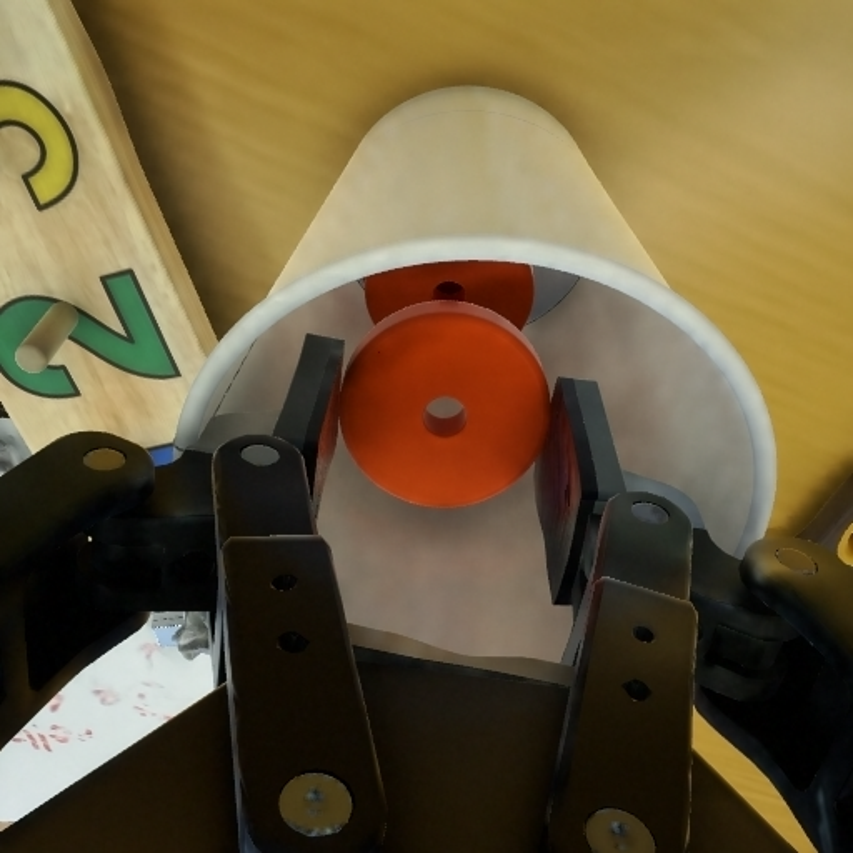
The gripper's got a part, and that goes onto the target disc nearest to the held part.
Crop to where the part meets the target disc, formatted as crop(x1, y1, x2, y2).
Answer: crop(190, 80, 670, 560)
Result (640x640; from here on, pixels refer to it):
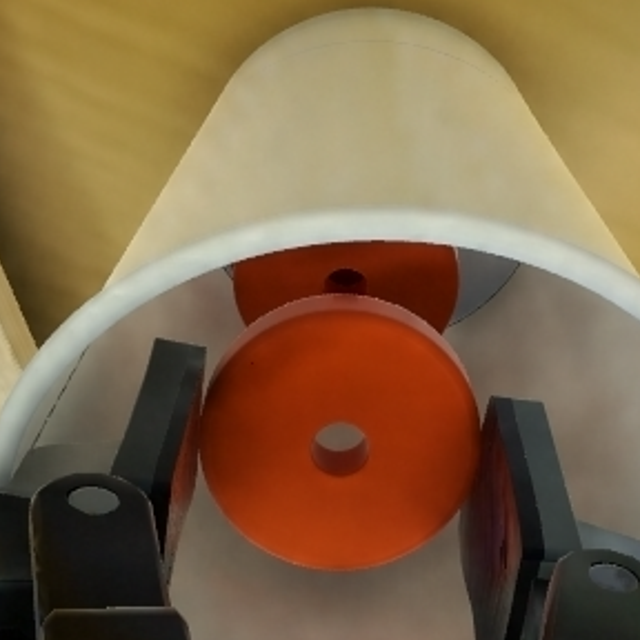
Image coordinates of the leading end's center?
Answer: (339, 421)
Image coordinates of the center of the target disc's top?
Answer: (346, 291)
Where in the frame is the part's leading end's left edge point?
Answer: (203, 420)
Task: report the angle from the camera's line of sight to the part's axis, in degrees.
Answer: 22.7
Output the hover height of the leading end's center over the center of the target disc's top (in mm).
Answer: 40
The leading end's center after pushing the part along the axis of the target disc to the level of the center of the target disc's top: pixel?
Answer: (341, 280)
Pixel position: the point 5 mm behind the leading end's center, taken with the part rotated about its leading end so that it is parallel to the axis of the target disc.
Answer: (338, 442)
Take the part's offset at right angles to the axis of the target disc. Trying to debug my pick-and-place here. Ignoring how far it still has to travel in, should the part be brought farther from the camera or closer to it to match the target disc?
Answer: Farther
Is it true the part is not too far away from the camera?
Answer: Yes
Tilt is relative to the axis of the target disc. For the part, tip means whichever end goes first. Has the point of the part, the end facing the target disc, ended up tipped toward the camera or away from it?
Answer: Away from it
